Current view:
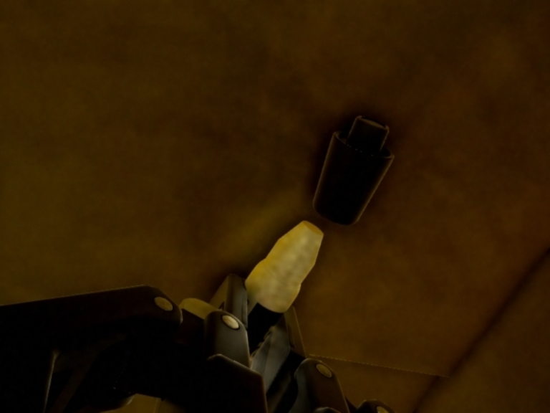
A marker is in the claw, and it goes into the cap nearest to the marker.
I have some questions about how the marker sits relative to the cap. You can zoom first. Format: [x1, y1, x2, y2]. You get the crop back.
[210, 130, 380, 300]
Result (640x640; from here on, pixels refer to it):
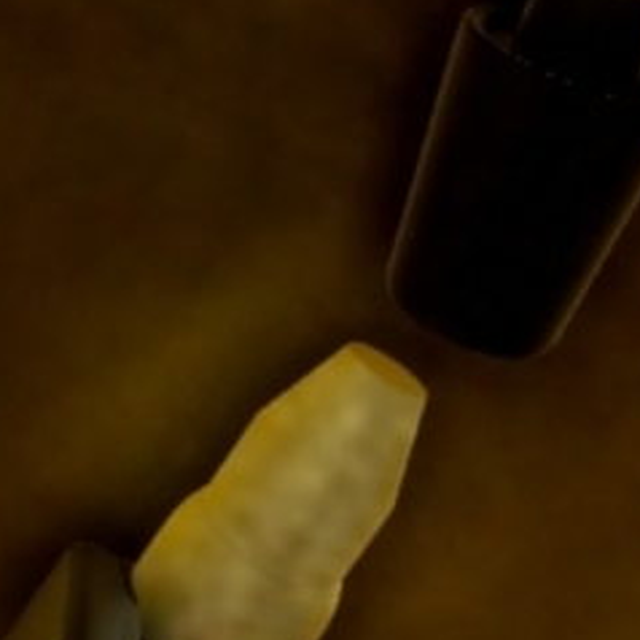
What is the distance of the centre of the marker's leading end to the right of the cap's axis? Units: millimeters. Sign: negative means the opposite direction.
-4.4
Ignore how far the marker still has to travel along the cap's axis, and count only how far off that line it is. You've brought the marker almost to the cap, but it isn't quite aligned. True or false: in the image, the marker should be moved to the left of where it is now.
False
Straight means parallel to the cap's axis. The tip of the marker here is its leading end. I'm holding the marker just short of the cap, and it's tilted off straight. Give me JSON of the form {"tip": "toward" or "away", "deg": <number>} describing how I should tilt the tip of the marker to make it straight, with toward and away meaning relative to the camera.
{"tip": "toward", "deg": 12.9}
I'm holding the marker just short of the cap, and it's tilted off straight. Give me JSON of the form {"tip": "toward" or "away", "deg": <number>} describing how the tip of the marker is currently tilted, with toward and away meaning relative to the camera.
{"tip": "away", "deg": 12.9}
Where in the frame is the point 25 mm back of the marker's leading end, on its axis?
x=233, y=591
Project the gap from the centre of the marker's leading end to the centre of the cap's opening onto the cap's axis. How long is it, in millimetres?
7.8 mm
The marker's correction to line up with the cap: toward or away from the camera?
Away
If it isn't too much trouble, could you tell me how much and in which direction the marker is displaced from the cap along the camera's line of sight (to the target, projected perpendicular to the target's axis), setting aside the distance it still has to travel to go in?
1.7 mm toward the camera
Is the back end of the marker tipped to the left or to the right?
left
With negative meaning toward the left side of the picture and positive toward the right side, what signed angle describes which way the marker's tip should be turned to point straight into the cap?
-12.0°
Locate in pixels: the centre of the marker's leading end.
x=388, y=369
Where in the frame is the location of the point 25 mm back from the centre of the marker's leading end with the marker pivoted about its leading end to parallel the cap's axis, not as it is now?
x=297, y=592
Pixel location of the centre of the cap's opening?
x=471, y=306
